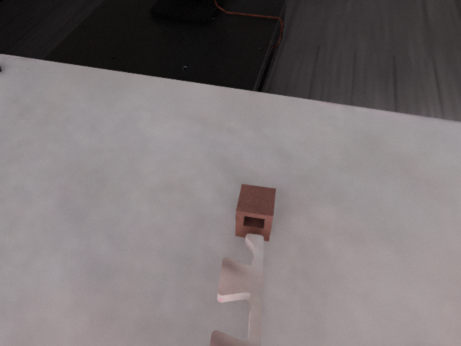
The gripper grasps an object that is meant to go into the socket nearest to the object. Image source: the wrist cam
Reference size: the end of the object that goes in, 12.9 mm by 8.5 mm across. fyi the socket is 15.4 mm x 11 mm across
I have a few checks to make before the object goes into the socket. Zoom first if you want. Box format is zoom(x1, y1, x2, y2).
zoom(190, 200, 290, 300)
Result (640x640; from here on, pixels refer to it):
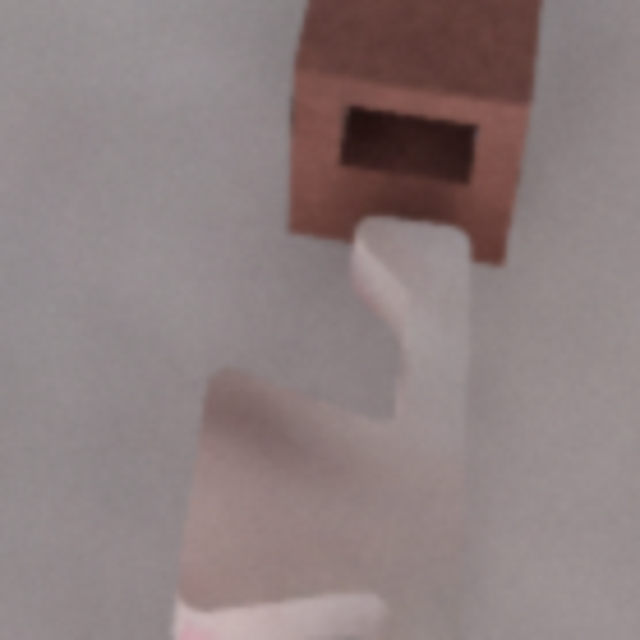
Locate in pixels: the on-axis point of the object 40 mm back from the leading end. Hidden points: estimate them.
(391, 569)
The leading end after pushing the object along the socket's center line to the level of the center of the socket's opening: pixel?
(416, 198)
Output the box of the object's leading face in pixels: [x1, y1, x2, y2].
[351, 213, 468, 274]
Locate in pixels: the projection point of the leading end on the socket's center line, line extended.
(399, 191)
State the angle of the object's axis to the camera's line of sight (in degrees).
52°
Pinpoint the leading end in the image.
(409, 244)
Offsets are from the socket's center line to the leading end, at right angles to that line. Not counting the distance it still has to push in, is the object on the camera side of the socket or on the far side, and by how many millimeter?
On the far side, 9.6 mm.
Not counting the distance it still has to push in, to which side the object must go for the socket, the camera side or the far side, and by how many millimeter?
To the camera side, 9.6 mm.
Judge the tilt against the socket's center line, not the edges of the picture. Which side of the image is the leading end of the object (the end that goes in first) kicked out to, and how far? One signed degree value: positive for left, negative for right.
4°
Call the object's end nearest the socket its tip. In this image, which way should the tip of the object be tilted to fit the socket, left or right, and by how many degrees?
Right, 4 degrees
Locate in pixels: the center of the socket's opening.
(406, 145)
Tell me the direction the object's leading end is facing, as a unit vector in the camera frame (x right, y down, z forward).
[0.10, -0.63, 0.77]
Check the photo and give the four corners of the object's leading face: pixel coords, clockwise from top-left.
(359, 213), (468, 228), (458, 274), (351, 260)
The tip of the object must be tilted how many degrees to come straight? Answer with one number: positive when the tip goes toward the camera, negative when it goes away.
+3°
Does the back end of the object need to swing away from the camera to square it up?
Yes
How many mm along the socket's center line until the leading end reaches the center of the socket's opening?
6.5 mm
